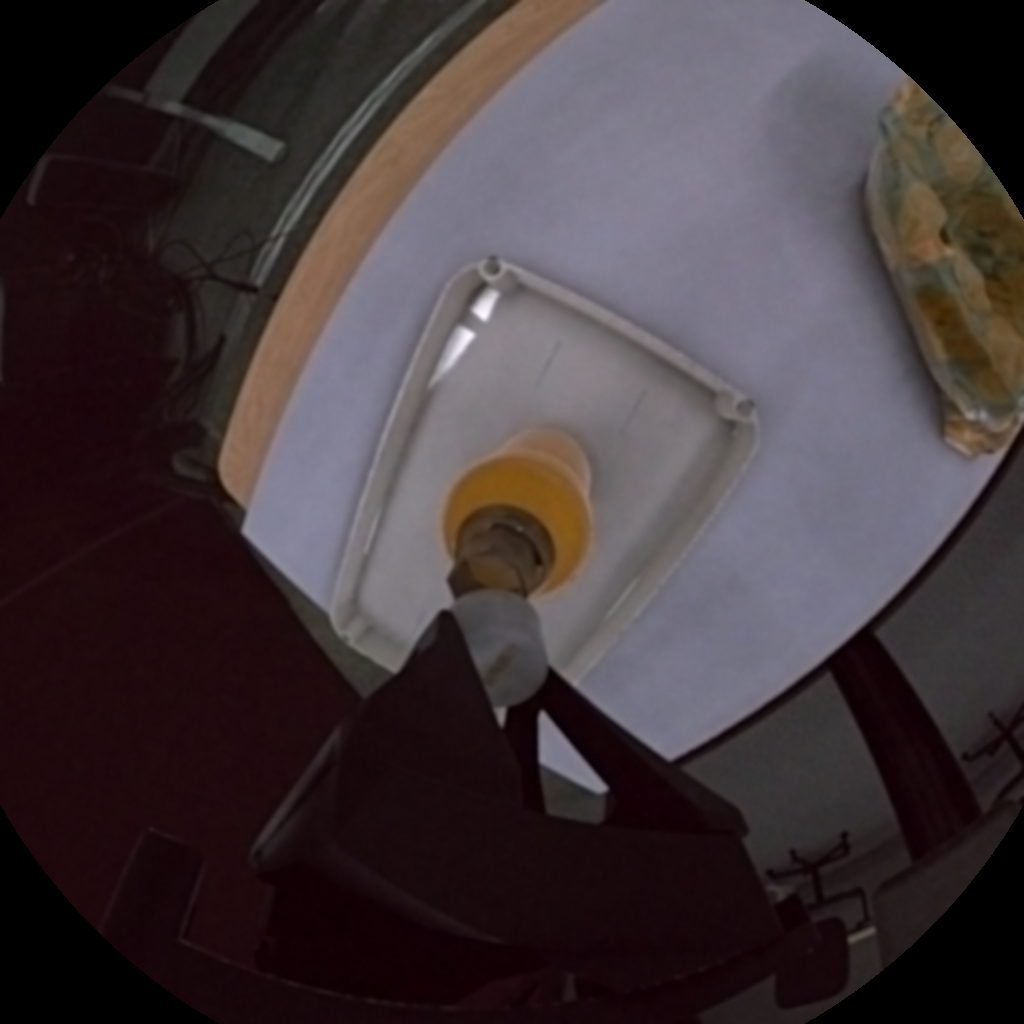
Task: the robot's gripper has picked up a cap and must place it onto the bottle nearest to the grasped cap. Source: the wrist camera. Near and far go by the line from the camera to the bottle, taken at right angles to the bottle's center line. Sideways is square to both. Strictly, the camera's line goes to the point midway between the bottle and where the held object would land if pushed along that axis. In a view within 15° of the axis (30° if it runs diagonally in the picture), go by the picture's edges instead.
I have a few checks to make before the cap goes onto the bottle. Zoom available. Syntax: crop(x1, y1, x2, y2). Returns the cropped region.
crop(370, 520, 600, 750)
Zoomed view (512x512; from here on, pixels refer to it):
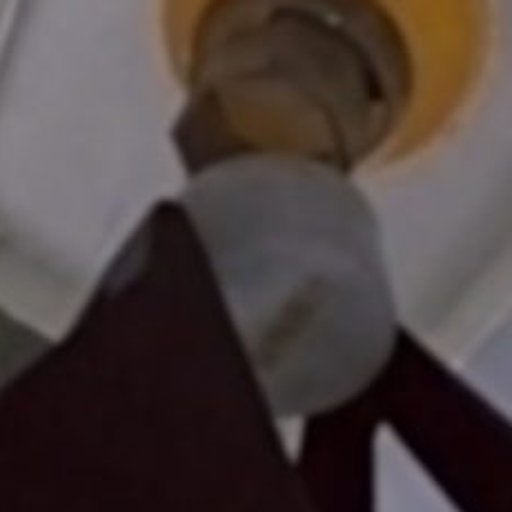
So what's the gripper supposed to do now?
Swing the cap's back end 15 degrees left and 8 degrees away from the camera, pivoting on its leading end. Move the cap 6.7 mm left and 11.0 mm toward the camera. Then slide it straight on.
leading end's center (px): (269, 248)
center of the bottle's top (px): (259, 151)
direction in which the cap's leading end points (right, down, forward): [-0.08, -0.34, 0.94]
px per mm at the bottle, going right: 7.4
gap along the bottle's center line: 4.7 mm
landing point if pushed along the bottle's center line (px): (277, 228)
